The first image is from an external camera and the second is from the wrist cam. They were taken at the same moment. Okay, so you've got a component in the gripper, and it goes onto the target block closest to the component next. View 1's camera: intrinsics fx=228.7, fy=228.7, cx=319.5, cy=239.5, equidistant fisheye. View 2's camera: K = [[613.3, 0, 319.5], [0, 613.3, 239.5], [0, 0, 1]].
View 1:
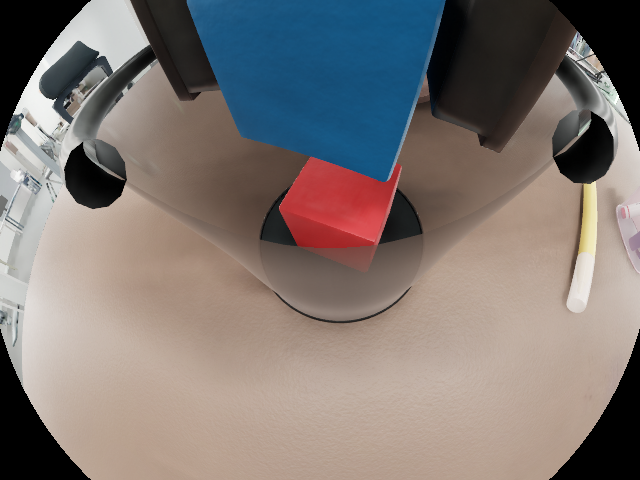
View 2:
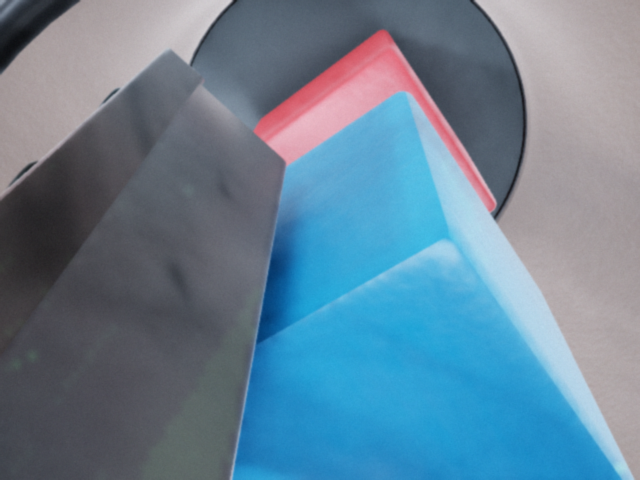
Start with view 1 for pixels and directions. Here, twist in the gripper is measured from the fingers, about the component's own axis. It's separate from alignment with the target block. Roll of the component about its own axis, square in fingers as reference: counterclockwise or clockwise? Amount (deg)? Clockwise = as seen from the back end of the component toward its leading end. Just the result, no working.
10° clockwise
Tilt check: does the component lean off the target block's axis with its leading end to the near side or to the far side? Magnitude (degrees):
4° to the far side
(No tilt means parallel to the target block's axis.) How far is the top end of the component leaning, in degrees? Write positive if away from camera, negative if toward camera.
-4°
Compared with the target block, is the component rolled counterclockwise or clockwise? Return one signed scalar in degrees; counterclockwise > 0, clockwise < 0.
-1
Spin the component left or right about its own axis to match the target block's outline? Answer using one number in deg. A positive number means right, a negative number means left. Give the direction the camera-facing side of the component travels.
1
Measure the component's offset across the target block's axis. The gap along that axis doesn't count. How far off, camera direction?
0.6 mm too close to the camera.
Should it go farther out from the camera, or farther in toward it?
Farther out from the camera, 0.6 mm.
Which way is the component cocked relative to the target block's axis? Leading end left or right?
left
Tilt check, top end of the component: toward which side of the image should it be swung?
Left
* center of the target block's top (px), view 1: [343, 183]
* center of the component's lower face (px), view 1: [337, 110]
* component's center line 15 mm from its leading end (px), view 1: [338, 56]
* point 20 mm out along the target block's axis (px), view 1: [341, 139]
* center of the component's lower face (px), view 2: [363, 264]
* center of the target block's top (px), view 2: [365, 187]
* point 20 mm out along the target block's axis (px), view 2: [367, 230]
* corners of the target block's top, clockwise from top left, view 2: [228, 165], [392, 44], [501, 208], [342, 305]
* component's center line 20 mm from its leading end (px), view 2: [368, 364]
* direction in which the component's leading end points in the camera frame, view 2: [0.03, -0.49, 0.87]
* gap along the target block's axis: 30.6 mm
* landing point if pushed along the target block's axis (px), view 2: [361, 188]
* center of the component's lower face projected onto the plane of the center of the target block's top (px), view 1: [342, 184]
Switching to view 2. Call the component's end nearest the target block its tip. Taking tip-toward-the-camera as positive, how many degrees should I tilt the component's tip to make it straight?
-6 degrees
